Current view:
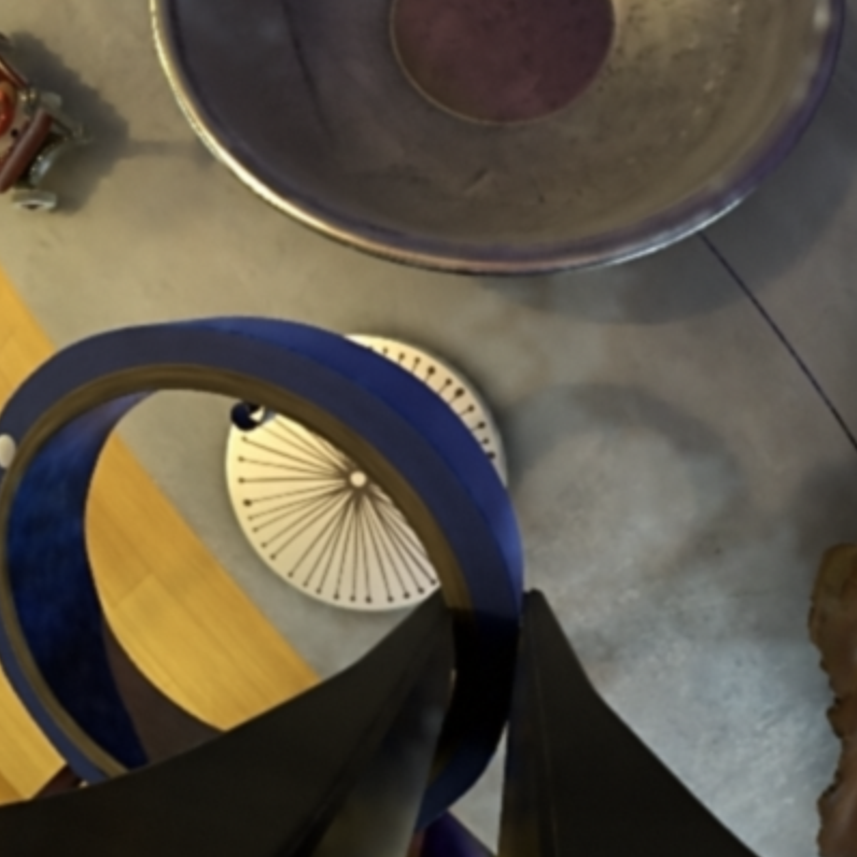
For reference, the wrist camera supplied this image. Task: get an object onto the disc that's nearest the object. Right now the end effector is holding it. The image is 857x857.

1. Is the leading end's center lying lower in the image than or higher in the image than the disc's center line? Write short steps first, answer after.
Leading end at (254, 580), disc at (358, 479)
Gap along the axis ≈ 124.4 mm
Pushed straight on, it lands at (391, 449)
Its miss has a component of 31.1 px toward the top of the picture
Scale that way ≈ 2.75 px/mm
Offset = 31.1 / 2.75 = 11.3 mm
Final answer: Higher
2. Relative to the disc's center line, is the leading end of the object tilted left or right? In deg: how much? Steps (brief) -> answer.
Leading end at (254, 580)
20 mm back along its center line: (206, 629)
If it were straight, that would be at (206, 625)
The difference has a component of 0.2 px left
At about 5.84 px/mm, that's 0.2 / 5.84 = 0.0 mm
Its tail end leans asin(0.0 / 20) = 0° that way
Final answer: 0 degrees
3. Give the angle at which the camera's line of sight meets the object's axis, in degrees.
33 degrees
